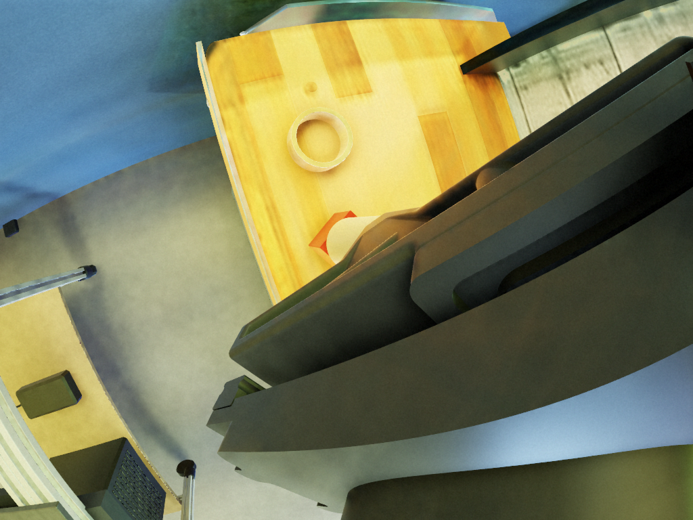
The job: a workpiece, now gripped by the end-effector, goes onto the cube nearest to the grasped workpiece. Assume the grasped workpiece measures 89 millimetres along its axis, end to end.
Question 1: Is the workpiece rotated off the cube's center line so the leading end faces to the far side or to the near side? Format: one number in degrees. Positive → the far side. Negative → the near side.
0
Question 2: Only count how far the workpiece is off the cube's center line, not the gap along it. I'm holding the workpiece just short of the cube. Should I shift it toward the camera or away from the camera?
I should shift it away from the camera.
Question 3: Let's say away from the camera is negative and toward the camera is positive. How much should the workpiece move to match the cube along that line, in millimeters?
-2.9 mm
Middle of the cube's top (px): x=353, y=244
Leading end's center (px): x=350, y=243
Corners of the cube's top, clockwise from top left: x=350, y=209, x=385, y=242, x=356, y=279, x=319, y=247
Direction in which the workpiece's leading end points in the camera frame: [-0.34, -0.09, 0.94]
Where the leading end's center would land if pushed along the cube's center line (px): x=349, y=243
